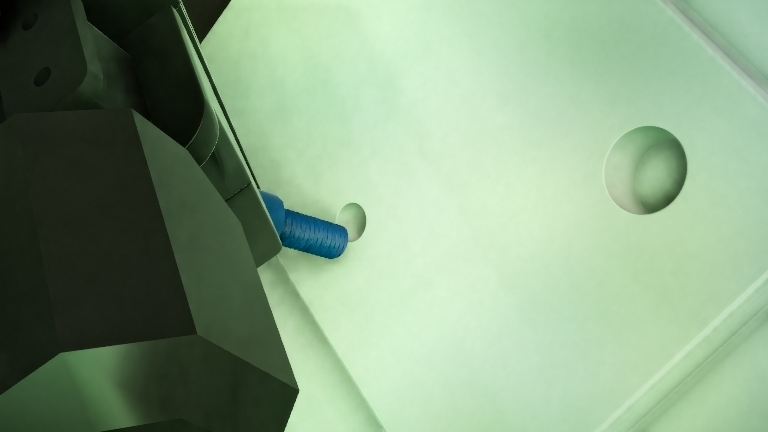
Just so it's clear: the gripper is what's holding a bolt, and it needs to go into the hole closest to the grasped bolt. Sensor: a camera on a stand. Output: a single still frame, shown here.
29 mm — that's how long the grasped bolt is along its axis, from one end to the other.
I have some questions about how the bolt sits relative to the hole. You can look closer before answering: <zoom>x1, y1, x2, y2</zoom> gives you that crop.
<zoom>240, 210, 390, 360</zoom>
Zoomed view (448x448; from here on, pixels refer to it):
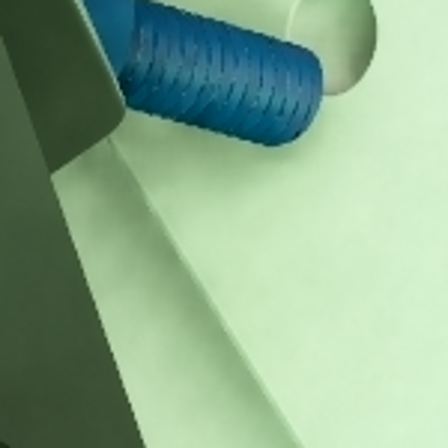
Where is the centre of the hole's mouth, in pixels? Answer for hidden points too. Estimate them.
(330, 36)
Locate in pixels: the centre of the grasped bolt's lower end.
(287, 97)
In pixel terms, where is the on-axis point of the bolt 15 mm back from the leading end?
(138, 54)
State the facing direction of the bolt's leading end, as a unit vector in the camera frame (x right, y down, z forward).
[0.70, 0.23, 0.67]
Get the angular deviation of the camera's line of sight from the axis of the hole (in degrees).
41°
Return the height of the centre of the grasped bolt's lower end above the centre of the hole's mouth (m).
0.0025 m
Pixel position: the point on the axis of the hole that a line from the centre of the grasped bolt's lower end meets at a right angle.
(308, 33)
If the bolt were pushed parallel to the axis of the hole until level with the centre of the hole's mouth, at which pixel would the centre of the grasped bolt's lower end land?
(309, 100)
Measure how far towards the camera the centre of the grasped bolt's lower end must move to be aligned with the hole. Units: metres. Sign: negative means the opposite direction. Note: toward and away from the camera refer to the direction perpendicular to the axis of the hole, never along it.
+0.0012
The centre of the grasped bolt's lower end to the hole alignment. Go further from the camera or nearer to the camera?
Nearer
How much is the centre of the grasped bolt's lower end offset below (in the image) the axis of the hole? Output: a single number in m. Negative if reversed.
+0.0051
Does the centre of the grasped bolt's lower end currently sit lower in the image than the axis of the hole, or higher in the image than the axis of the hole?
Lower
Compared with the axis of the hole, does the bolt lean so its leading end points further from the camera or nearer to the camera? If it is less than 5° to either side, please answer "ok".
Nearer
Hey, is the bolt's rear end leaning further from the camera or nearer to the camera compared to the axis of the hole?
Further
